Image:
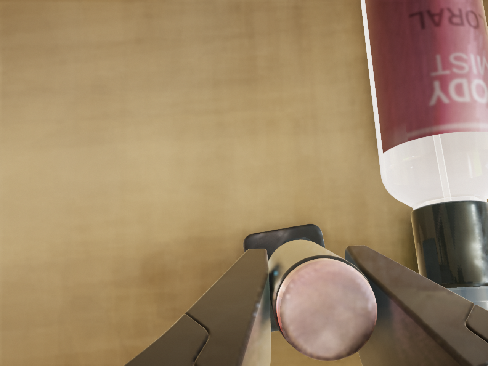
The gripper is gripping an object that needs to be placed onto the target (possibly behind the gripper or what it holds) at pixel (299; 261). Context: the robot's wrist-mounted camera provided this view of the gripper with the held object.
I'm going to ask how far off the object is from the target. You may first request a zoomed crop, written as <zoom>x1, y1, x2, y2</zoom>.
<zoom>230, 180, 400, 350</zoom>
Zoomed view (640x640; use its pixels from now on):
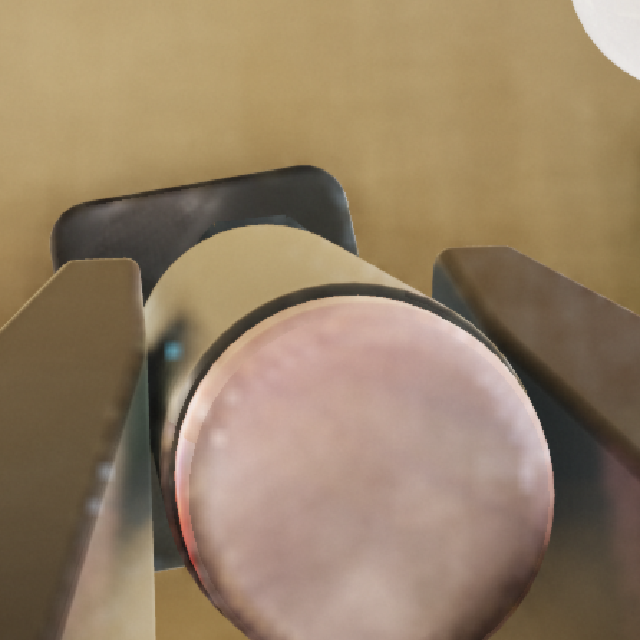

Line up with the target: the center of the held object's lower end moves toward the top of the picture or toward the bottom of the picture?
up

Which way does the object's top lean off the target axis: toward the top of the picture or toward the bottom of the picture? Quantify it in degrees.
12 degrees down
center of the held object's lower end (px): (266, 357)
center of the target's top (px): (261, 308)
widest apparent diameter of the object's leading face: 268 px
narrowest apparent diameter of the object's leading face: 263 px
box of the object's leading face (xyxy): [135, 225, 398, 490]
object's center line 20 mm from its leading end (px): (299, 401)
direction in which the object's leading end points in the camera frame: [0.02, 0.06, 1.00]

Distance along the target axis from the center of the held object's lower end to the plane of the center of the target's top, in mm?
Unclear when looking along the axis: roughly 0 to 13 mm. A side view would help.
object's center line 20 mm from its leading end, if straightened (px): (296, 323)
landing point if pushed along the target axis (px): (264, 360)
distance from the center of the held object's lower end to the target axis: 3.5 mm
